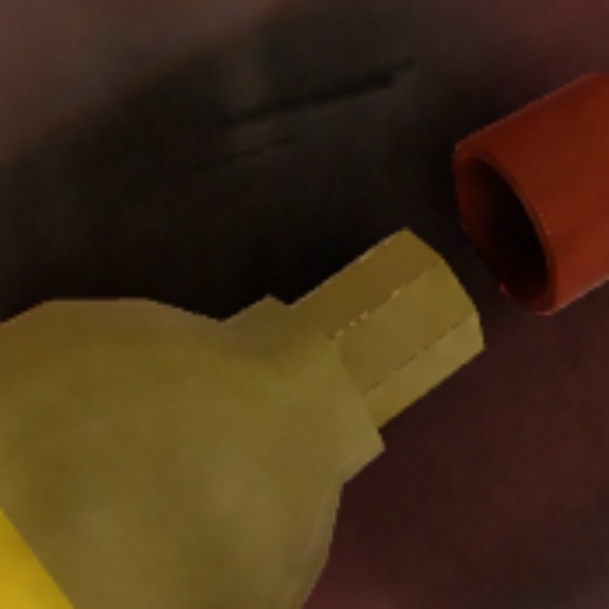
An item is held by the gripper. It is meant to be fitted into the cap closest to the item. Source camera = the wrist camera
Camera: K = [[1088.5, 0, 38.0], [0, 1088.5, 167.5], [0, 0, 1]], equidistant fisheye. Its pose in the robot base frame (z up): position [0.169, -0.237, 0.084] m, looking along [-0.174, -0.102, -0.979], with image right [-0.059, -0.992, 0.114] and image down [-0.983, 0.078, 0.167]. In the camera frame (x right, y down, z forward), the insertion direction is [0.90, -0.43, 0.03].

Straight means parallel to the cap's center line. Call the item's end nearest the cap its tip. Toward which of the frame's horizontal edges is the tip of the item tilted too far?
Toward the top edge
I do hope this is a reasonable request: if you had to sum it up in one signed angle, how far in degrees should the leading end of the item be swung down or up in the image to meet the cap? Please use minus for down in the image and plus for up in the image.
-7.8°
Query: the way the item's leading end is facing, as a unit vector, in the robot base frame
[0.46, -0.88, -0.07]
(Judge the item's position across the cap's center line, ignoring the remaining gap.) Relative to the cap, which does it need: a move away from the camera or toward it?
toward
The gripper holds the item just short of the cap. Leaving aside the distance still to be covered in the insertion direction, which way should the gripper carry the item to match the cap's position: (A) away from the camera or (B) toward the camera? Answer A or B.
B
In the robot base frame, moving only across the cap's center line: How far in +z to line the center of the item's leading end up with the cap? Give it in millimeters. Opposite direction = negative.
1
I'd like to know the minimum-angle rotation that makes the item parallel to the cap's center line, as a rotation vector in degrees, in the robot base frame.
[-4, -2, -7]
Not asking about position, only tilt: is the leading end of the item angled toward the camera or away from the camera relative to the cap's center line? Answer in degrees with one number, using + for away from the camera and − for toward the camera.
0.8
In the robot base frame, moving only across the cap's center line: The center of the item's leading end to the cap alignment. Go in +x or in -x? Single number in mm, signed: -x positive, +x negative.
-3
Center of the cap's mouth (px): x=499, y=231
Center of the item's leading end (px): x=436, y=290
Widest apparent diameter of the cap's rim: 165 px
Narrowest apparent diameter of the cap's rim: 62 px
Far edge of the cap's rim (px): x=474, y=246
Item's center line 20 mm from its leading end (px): x=280, y=402
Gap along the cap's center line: 9 mm
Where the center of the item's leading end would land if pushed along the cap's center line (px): x=504, y=253
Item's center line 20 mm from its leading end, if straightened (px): x=267, y=379
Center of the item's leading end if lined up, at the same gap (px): x=431, y=269
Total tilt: 7.8°
